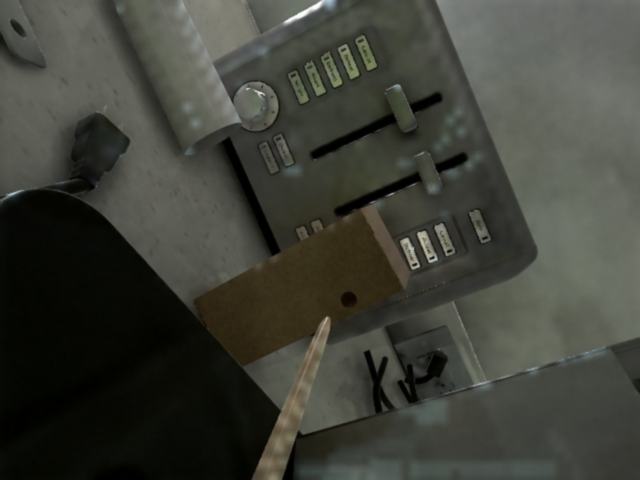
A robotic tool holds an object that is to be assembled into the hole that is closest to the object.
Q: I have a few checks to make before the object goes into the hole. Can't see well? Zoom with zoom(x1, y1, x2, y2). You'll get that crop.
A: zoom(280, 250, 380, 350)
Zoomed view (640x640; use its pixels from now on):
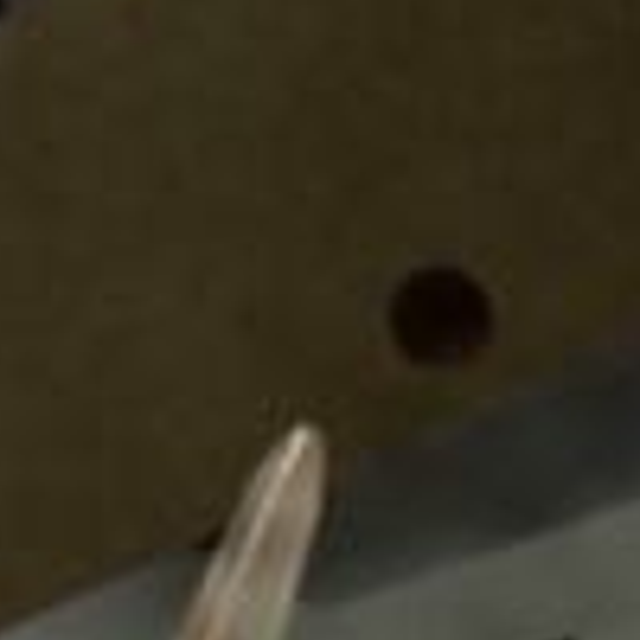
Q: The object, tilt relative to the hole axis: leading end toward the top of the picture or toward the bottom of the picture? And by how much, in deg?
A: up, 1°
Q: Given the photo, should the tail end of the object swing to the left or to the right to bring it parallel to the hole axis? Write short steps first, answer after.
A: Leading end at (305, 439)
30 mm back along its center line: (249, 589)
If it were straight, that would be at (193, 575)
The difference has a component of 55.0 px to the right
At about 15.35 px/mm, that's 55.0 / 15.35 = 3.6 mm
Its tail end leans asin(3.6 / 30) = 7° that way, so its leading end points to the left
Final answer: left
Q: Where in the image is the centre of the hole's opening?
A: (440, 318)
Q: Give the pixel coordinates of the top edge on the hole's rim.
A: (440, 266)
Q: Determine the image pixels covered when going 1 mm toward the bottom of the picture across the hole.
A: 11.9
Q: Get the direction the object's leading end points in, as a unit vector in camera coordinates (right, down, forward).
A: [0.13, -0.15, 0.98]
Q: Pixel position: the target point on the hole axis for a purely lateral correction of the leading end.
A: (359, 420)
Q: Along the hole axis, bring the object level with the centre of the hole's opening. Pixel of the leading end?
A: (392, 335)
